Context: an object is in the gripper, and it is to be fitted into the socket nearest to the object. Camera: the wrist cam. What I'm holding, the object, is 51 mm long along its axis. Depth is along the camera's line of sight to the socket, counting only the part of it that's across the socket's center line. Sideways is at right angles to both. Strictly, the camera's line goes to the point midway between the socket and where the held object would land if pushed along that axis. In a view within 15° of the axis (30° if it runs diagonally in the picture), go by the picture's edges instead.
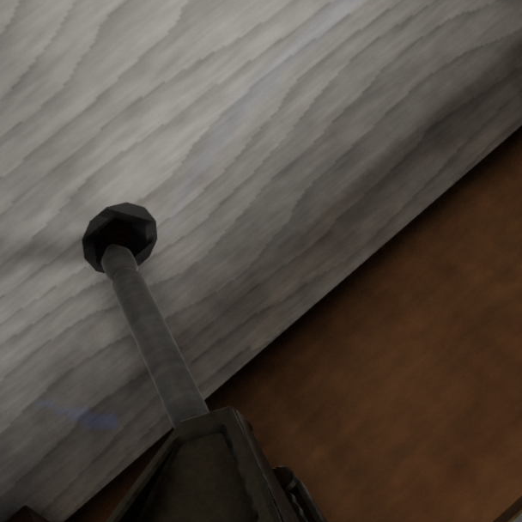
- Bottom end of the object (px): (111, 248)
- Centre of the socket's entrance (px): (120, 239)
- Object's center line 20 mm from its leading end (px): (156, 344)
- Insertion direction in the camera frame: [-0.49, -0.50, 0.71]
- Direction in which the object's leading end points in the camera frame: [-0.38, -0.59, 0.71]
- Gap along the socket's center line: 1.0 mm
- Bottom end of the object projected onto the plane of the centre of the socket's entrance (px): (109, 245)
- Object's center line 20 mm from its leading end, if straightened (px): (177, 327)
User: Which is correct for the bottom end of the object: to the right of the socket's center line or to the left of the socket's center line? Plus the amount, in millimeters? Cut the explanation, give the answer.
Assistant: 1.6 mm left
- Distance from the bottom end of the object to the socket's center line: 1.6 mm
